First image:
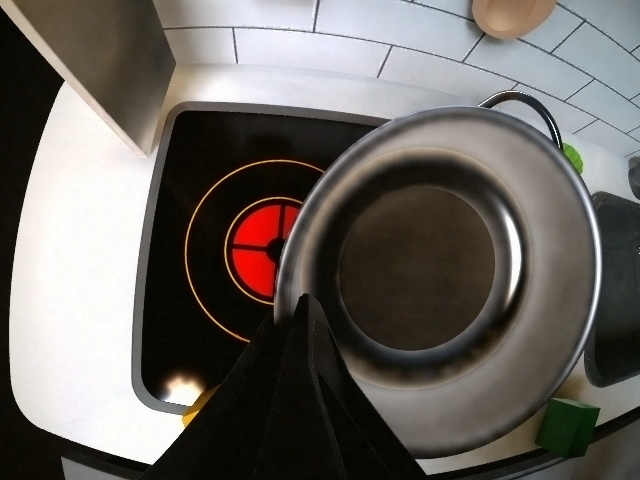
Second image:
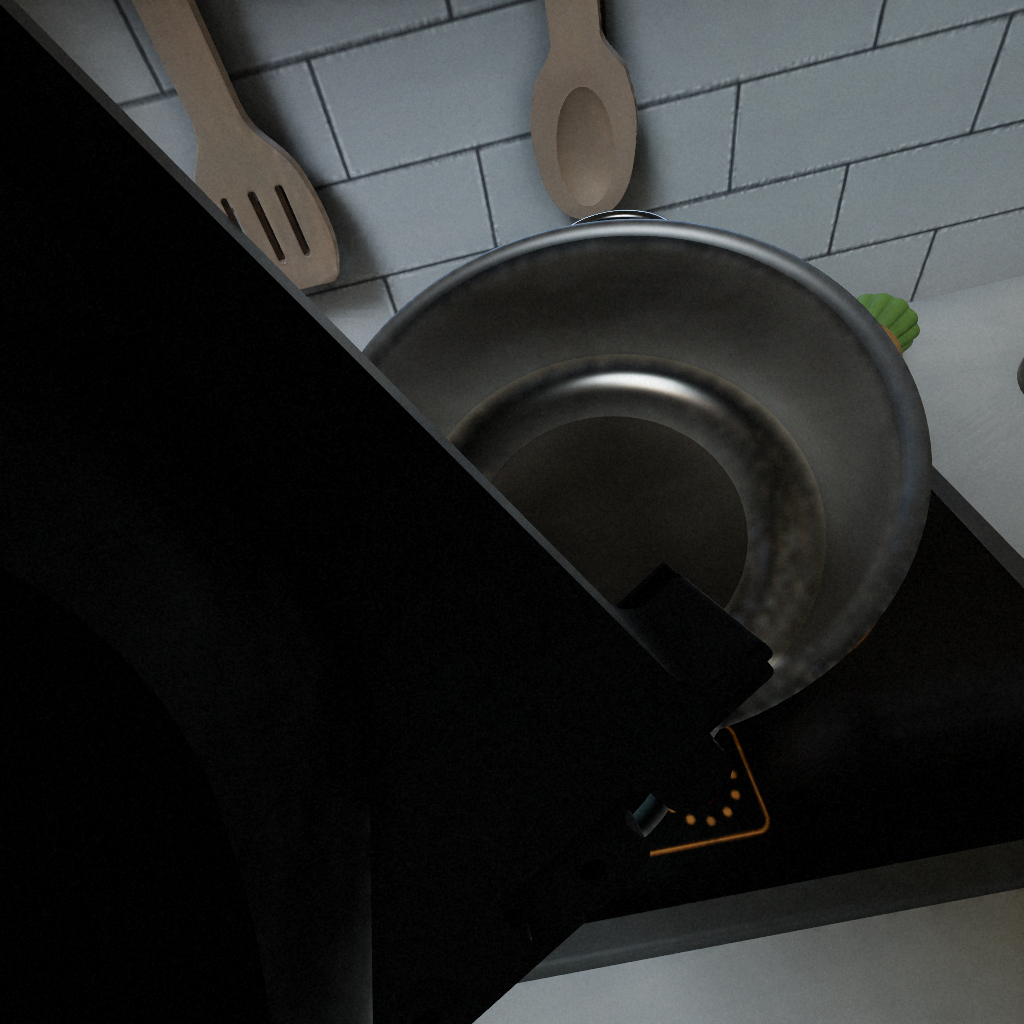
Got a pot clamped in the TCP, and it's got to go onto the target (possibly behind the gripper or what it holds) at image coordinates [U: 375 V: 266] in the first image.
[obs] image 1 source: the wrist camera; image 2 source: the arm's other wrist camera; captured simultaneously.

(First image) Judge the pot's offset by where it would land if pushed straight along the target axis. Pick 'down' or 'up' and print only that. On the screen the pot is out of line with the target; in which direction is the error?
down
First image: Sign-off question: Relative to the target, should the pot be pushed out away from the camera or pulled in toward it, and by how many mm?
In toward the camera, 8 mm
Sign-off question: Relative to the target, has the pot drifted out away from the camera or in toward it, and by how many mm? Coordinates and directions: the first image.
Out away from the camera, 8 mm
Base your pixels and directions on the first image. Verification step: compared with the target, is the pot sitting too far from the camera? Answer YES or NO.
YES
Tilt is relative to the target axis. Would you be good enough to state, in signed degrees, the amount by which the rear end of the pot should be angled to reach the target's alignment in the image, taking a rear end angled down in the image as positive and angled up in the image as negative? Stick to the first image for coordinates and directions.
-14.4°
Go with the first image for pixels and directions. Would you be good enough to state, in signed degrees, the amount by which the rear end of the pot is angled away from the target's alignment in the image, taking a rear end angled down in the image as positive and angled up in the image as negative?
+14.4°
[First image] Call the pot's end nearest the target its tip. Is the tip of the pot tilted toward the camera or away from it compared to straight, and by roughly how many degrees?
Away from the camera, 8.2°
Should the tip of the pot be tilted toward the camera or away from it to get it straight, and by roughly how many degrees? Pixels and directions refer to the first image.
Toward the camera, 8.2°
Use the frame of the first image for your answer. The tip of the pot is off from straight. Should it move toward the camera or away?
toward
